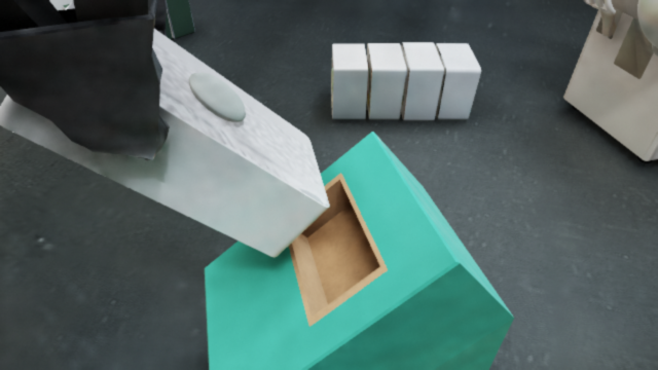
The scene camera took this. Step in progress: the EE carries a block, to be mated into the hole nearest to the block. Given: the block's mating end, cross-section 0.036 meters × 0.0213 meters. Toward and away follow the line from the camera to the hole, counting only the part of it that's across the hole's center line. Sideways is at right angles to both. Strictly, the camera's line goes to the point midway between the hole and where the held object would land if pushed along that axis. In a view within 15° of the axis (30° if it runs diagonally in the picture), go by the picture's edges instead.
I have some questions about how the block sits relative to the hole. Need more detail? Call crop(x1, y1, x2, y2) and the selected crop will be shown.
crop(120, 10, 450, 340)
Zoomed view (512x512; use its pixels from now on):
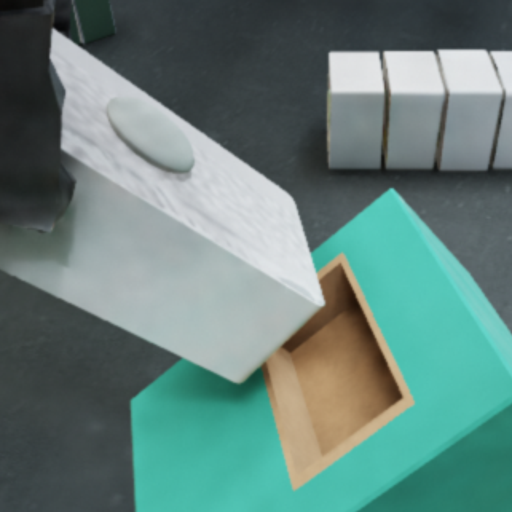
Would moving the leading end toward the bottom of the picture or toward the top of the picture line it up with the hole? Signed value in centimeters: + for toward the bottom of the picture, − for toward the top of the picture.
0.50
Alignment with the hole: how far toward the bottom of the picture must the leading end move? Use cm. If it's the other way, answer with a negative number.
0.50
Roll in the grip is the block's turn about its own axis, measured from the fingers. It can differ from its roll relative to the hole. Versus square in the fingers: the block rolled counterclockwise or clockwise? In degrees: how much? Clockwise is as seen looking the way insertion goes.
1° clockwise
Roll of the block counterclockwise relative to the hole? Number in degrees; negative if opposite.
-3
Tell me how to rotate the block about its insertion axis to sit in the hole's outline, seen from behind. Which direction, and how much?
Counterclockwise, 3 degrees
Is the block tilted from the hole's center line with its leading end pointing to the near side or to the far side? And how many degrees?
5° to the near side
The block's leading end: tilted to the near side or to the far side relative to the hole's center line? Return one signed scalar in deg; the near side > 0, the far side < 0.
5
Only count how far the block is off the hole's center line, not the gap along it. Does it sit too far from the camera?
Yes.
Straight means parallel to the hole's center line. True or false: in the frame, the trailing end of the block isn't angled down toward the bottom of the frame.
False
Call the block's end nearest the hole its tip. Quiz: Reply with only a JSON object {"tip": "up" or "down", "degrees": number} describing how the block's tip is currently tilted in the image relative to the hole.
{"tip": "up", "degrees": 7}
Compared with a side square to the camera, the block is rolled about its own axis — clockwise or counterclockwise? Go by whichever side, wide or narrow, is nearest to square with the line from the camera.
Clockwise
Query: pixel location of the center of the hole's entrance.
[320, 359]
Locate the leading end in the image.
[271, 285]
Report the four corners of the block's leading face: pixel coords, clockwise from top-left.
[294, 198], [327, 309], [244, 387], [228, 267]
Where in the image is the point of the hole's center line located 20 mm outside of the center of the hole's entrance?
[246, 302]
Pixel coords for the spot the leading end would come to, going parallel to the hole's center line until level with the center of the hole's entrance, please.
[299, 308]
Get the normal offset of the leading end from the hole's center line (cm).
1.51
